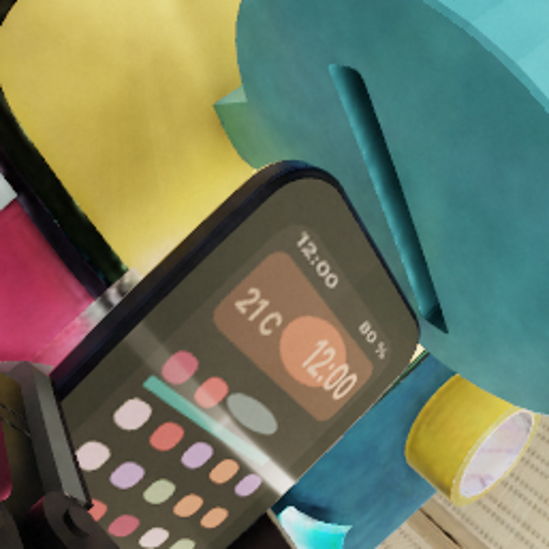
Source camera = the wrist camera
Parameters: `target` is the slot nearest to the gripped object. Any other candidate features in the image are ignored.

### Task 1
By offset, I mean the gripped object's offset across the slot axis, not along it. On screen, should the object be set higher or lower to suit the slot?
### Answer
higher

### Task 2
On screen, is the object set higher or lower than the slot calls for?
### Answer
lower

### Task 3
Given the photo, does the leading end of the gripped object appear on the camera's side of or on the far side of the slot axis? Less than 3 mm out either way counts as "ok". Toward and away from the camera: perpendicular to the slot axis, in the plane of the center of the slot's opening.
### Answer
Far side

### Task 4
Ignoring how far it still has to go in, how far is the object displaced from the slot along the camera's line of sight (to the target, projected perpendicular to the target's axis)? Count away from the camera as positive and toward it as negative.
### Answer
+12 mm

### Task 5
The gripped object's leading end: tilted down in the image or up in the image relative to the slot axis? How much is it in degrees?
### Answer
6° up

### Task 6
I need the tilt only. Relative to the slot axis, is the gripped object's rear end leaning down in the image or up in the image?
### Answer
Down

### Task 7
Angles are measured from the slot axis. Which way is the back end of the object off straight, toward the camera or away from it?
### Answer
Away from the camera, by 4°.

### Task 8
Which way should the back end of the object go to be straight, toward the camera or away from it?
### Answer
Toward the camera, by 4°.

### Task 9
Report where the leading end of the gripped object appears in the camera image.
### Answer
[377, 254]

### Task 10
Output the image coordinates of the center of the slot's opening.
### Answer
[399, 221]

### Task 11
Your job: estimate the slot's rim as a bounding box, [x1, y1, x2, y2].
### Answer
[325, 62, 449, 336]

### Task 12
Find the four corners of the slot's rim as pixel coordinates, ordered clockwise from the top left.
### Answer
[325, 62], [359, 69], [449, 336], [423, 318]

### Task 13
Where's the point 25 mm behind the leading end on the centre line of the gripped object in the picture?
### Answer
[310, 323]

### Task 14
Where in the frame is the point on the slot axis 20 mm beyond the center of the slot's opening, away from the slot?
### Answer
[339, 272]

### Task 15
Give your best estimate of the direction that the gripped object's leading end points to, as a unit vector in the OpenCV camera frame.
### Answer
[0.69, -0.69, 0.21]

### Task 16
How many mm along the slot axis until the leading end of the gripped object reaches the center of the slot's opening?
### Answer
6 mm

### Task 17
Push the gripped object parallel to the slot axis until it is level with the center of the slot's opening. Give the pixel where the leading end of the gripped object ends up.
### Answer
[393, 241]

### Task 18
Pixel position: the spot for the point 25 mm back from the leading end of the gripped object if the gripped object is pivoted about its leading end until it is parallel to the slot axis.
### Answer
[305, 315]
